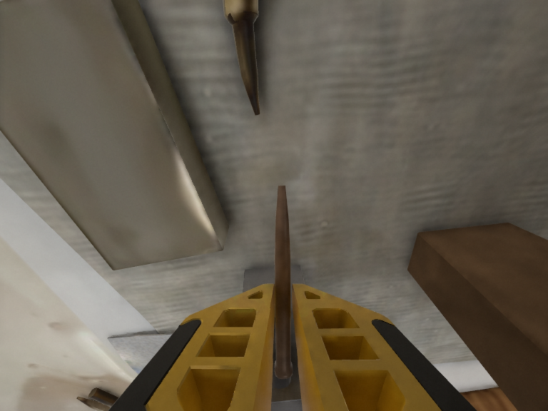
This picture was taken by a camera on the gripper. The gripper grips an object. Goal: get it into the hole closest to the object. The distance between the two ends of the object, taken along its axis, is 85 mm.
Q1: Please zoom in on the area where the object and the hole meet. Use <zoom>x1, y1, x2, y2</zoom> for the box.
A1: <zoom>230, 291, 350, 411</zoom>
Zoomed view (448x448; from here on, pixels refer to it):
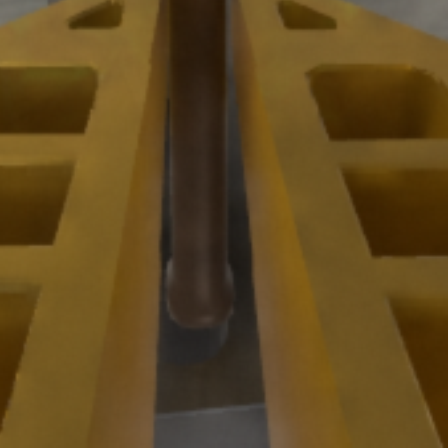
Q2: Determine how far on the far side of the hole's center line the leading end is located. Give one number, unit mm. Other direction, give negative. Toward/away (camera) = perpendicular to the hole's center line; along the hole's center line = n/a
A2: 0.2
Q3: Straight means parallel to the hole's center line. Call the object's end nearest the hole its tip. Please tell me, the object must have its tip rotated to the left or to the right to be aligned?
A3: To the right.
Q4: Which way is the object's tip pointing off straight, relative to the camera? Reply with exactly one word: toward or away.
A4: toward
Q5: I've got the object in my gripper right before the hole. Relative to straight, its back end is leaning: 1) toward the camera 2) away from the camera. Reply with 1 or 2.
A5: 2
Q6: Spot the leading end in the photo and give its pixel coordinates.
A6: (199, 301)
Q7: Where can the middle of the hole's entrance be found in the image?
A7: (185, 312)
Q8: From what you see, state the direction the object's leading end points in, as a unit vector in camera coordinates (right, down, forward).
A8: [0.02, 0.98, 0.18]
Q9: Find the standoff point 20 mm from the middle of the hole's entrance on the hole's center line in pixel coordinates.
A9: (179, 227)
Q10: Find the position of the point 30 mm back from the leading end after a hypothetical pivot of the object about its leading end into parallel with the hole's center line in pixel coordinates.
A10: (192, 163)
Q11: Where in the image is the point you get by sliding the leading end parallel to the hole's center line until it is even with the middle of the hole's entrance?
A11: (200, 309)
